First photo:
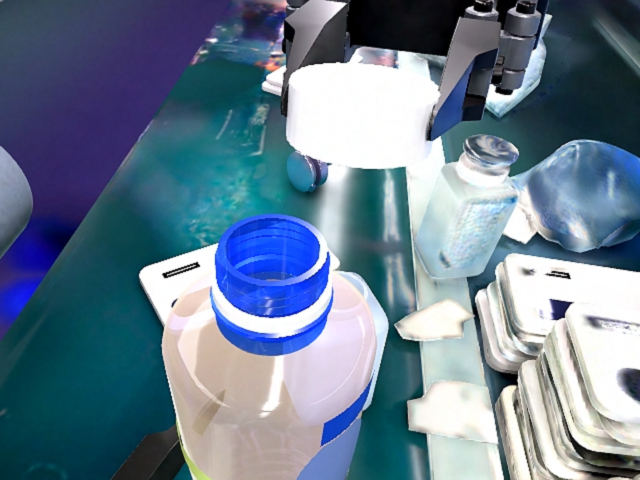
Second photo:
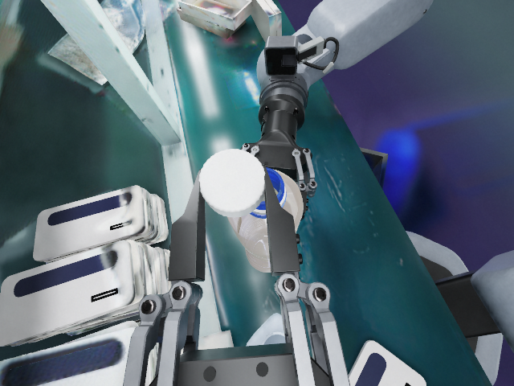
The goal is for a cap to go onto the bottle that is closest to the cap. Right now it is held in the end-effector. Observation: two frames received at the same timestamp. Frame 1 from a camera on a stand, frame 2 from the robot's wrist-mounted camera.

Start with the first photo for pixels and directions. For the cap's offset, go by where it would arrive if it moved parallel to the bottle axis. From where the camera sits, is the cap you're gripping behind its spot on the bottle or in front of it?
Behind
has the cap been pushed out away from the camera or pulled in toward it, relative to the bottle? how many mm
pushed out away from the camera, 10.2 mm
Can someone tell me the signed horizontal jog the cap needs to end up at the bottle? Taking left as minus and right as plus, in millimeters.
-20.1 mm
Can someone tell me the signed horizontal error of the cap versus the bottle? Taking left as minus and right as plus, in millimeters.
+20.1 mm
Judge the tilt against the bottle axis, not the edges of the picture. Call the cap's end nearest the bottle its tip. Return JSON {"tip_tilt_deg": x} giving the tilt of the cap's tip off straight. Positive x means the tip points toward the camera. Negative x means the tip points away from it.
{"tip_tilt_deg": 9}
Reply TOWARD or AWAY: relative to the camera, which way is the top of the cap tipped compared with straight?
AWAY
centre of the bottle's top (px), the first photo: x=273, y=247
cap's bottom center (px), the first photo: x=358, y=140
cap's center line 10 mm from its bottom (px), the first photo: x=363, y=101
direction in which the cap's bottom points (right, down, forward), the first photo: [-0.07, 0.86, 0.51]
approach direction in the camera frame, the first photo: [-0.07, 0.76, 0.64]
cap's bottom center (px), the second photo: x=234, y=187
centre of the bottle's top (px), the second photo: x=262, y=184
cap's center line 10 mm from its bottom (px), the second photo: x=233, y=181
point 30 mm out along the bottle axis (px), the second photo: x=261, y=162
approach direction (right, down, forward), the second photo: [0.06, 0.42, 0.90]
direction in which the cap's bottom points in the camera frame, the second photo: [0.00, 0.28, 0.96]
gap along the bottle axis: 29.3 mm
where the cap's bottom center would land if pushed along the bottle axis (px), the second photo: x=240, y=205
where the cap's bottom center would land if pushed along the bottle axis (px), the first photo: x=346, y=229
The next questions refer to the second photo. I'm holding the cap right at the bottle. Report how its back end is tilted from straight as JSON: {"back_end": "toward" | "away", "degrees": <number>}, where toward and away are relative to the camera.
{"back_end": "toward", "degrees": 9}
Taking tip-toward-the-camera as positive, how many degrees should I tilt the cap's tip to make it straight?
9 degrees
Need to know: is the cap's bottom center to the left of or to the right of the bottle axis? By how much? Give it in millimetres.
18.5 mm left
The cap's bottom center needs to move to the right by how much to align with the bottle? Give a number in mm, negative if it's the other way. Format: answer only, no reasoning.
+18.5
